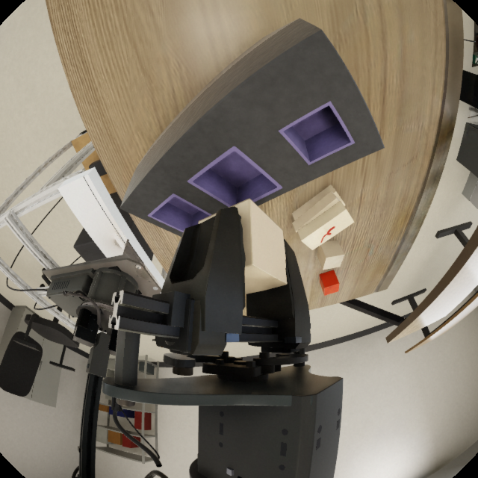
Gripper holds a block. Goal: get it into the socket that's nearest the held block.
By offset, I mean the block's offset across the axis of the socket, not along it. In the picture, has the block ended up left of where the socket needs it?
No

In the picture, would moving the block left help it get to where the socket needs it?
Yes

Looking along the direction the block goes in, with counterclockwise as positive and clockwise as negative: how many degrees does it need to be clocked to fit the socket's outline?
8.0°

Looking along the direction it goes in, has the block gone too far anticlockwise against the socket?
No

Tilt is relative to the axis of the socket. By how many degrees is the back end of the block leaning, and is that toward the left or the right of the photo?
2.8°, toward the right.

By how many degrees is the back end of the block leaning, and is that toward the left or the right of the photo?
2.8°, toward the right.

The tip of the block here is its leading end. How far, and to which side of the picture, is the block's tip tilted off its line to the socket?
2.8° to the left
